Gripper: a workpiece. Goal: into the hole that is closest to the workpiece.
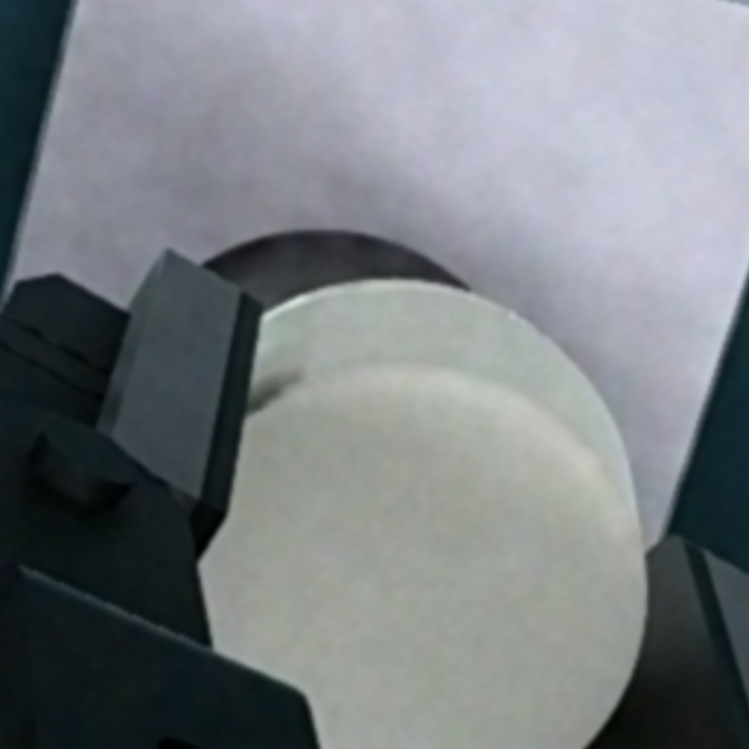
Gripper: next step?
Swing the workpiece's back end 3 degrees towards the camera, pivoting on its leading end. Move the workpiece 4.9 mm left and 5.4 mm away from the camera. Then push it straight in.
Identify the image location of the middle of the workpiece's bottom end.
[389, 498]
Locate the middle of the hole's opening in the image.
[319, 438]
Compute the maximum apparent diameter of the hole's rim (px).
423 px
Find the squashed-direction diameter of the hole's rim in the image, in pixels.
404 px
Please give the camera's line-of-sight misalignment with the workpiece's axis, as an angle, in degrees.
21 degrees
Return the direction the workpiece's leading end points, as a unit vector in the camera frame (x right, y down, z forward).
[0.03, -0.38, 0.93]
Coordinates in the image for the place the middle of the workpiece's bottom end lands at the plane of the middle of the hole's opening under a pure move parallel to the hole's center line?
[379, 369]
